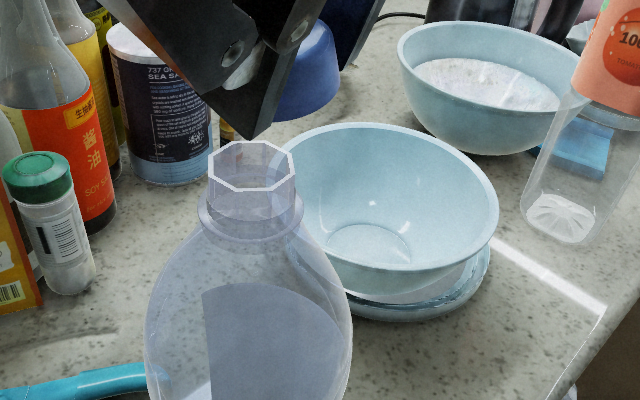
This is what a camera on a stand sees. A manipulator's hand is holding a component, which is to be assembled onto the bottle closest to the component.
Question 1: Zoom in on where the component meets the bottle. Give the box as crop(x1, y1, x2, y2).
crop(150, 0, 390, 240)
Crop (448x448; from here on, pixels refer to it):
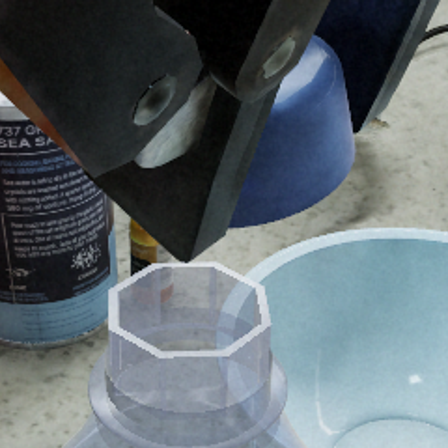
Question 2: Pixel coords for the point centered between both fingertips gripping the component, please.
[240, 144]
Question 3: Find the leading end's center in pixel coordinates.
[248, 164]
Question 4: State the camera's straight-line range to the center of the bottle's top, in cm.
16.2 cm
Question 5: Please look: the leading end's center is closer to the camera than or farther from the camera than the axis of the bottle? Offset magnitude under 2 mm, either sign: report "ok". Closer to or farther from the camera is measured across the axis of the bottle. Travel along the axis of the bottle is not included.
farther
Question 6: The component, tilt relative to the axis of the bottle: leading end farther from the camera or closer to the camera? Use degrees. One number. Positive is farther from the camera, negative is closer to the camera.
4
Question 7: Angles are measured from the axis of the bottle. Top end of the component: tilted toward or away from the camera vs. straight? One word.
toward
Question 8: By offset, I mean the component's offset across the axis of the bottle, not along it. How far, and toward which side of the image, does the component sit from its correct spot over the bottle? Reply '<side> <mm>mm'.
right 9mm
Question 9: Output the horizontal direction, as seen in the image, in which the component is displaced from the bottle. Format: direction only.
right
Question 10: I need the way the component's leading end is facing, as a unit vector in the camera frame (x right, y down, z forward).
[0.13, 0.70, 0.70]
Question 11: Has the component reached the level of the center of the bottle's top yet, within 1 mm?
no
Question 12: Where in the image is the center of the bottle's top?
[189, 306]
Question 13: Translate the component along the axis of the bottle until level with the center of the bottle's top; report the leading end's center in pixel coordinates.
[243, 286]
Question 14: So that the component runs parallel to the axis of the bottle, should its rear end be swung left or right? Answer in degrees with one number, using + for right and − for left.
13
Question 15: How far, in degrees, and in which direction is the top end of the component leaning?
13° to the left
